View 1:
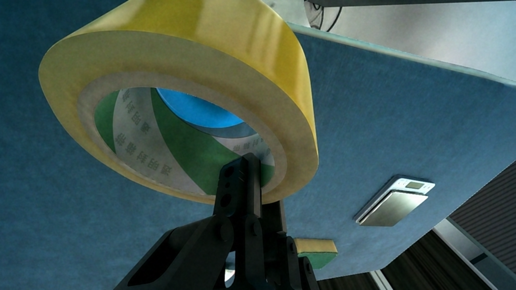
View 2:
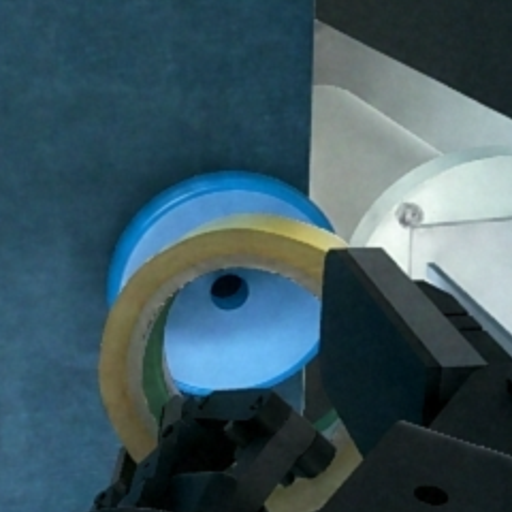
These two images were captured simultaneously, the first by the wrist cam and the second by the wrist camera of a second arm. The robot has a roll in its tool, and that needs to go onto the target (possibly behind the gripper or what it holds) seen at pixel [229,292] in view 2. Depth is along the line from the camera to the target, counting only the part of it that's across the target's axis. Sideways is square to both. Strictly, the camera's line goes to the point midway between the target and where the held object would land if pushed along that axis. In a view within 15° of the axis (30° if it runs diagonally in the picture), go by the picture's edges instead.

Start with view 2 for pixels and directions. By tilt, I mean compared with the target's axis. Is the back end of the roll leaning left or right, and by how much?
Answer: Left, 11°
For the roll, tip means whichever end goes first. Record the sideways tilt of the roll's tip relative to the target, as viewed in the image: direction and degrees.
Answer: Right, 11°
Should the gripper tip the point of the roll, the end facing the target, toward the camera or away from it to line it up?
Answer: Toward the camera
